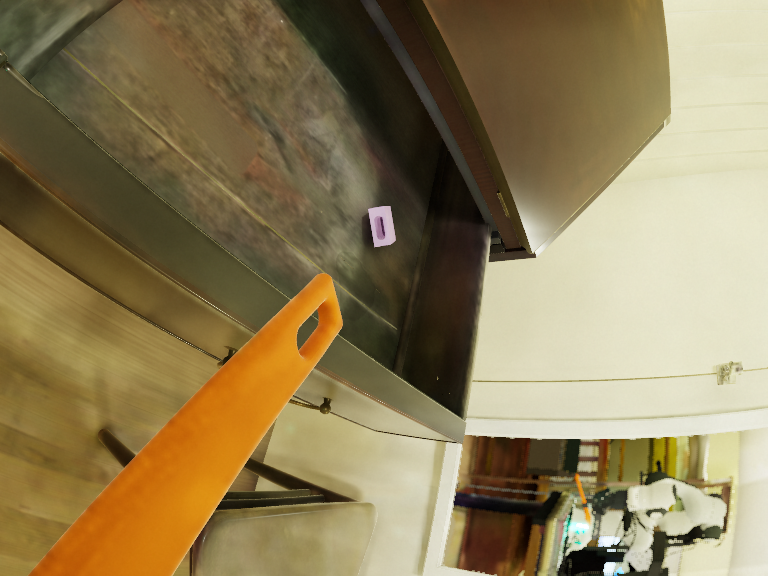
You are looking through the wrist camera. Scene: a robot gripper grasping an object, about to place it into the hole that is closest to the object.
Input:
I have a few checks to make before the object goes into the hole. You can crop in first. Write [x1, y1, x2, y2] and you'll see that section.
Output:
[210, 130, 470, 390]
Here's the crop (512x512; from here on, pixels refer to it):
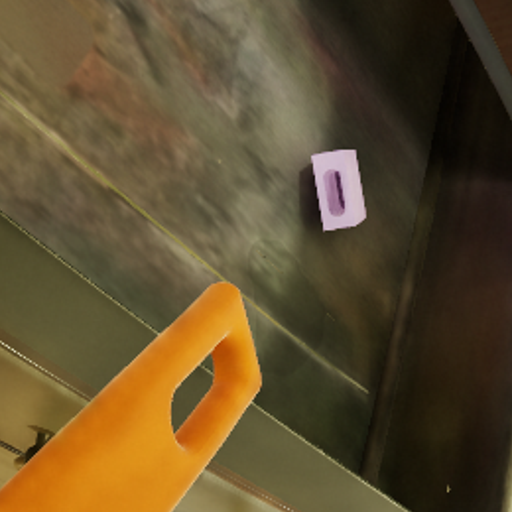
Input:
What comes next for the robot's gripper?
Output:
Swing the object's back end 4 degrees right and 10 degrees up in the image, pivoting on its leading end. Move the object 13.7 mm left and 13.3 mm up in the image. Then guide it straight in.
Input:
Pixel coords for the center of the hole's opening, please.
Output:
(334, 192)
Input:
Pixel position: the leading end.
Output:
(238, 335)
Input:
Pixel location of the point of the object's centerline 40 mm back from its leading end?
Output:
(142, 453)
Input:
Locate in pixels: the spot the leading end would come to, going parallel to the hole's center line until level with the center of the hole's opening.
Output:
(364, 222)
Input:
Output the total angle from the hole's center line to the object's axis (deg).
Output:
11 degrees
